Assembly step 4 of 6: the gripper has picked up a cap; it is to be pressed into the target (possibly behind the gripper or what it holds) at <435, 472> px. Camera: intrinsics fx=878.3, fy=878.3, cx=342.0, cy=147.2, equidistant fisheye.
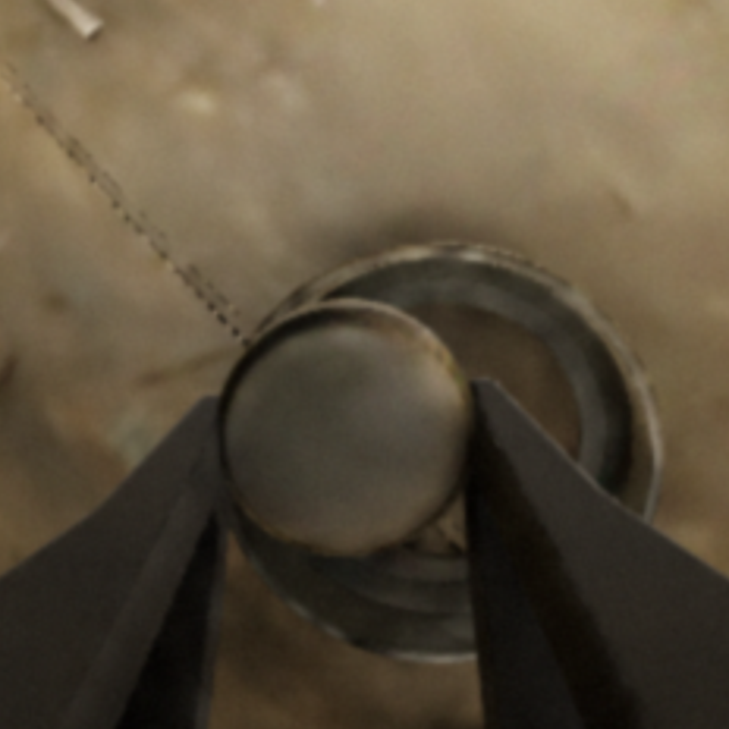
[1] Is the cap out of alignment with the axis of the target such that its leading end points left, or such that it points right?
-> left

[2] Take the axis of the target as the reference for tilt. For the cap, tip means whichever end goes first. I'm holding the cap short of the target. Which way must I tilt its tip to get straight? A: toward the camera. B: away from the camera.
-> A

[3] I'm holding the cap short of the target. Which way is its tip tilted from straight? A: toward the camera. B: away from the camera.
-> B

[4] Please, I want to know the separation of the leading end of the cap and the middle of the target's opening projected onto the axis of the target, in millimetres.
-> 5

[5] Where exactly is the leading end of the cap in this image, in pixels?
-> [346, 417]

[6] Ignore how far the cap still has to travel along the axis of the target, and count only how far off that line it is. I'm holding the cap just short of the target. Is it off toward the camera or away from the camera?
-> It's off toward the camera.

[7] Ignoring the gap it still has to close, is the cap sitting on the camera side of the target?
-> Yes

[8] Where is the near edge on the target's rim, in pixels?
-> [513, 271]

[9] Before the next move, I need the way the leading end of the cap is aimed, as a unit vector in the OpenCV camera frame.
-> [0.01, 0.04, 1.00]

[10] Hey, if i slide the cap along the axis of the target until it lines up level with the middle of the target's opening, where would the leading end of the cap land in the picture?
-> [352, 407]

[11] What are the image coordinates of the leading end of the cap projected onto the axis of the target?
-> [432, 484]

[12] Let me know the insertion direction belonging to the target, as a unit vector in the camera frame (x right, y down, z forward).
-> [0.17, 0.02, 0.98]

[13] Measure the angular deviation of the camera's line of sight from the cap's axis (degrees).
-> 15

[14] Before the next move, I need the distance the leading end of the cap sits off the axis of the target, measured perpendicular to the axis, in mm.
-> 14
